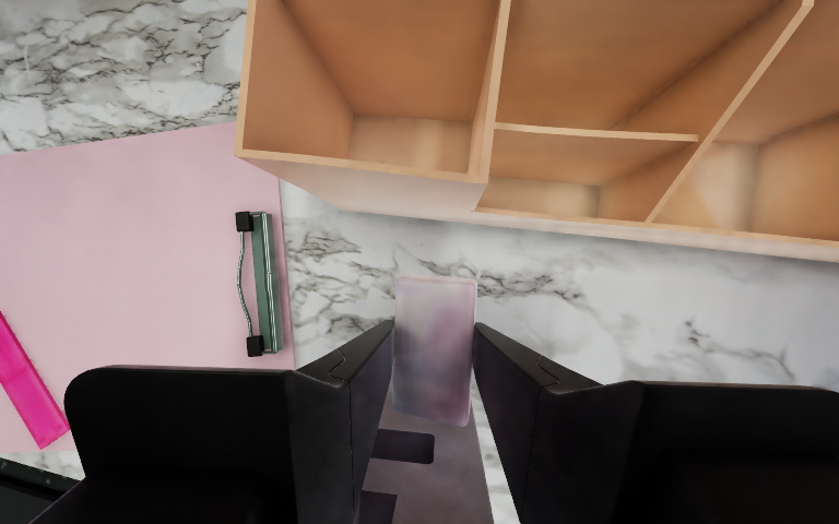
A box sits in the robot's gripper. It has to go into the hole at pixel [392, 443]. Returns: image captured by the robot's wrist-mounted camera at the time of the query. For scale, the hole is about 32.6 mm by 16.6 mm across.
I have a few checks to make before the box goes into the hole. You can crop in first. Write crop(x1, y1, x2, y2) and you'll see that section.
crop(290, 254, 560, 524)
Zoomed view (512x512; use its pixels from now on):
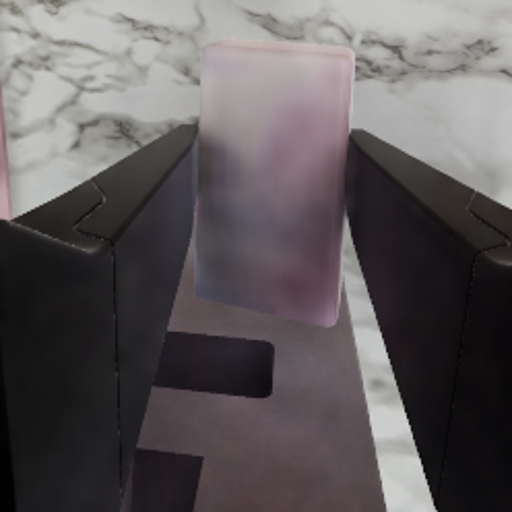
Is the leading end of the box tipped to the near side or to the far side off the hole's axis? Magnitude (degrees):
far side, 4°
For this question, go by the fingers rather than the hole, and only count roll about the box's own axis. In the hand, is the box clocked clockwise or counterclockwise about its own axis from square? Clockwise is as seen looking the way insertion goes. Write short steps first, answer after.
Across its leading end, its midline runs from (202, 282) to (338, 310)
Square in the fingers, that would run from (198, 293) to (337, 298)
So it's rolled about 15° clockwise
Answer: clockwise
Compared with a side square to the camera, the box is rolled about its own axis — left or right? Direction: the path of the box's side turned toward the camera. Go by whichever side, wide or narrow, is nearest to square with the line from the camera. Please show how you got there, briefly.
Across its leading end, its midline runs from (202, 282) to (338, 310)
Square to the camera, that would run from (199, 290) to (338, 301)
So it's rolled about 11° left
Answer: left
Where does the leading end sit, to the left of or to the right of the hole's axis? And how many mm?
right, 14.9 mm
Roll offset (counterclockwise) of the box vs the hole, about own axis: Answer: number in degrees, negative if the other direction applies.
-9
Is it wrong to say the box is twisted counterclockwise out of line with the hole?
Yes
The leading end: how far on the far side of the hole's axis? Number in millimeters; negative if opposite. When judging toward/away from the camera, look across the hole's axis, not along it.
4.2
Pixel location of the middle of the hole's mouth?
(194, 359)
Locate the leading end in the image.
(268, 295)
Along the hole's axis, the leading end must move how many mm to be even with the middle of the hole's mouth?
11.5 mm
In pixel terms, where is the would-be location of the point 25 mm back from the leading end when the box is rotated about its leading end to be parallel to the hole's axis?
(273, 179)
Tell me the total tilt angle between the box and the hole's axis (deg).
4°
